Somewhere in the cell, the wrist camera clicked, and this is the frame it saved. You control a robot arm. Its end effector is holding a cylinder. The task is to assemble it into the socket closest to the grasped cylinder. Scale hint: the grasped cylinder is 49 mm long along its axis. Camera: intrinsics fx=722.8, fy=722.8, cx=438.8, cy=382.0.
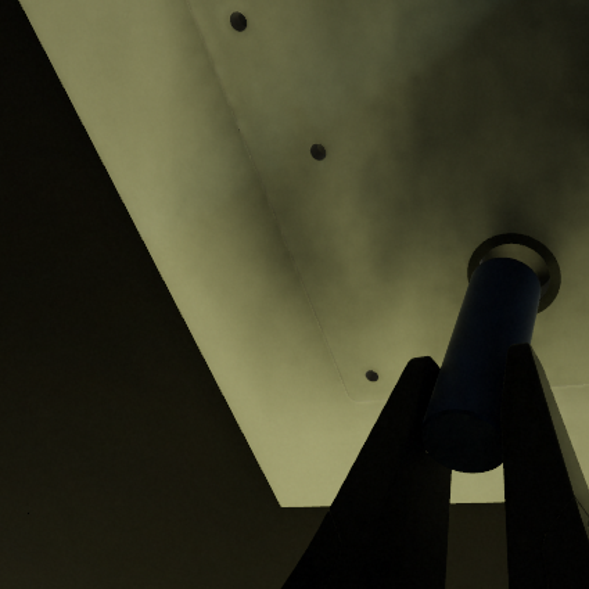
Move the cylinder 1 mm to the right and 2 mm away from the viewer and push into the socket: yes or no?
No. Swing the cylinder's back end 3° to the left and 5° toward the viewer, pivoting on its leading end. Then make that move, and slide it straight in.
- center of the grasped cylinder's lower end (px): (505, 286)
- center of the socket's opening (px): (513, 277)
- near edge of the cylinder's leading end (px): (515, 258)
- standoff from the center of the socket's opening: 8 mm
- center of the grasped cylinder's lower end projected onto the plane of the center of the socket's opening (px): (511, 270)
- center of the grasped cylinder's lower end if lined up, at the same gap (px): (507, 294)
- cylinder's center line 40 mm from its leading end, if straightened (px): (467, 390)
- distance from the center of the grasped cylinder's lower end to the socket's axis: 2 mm
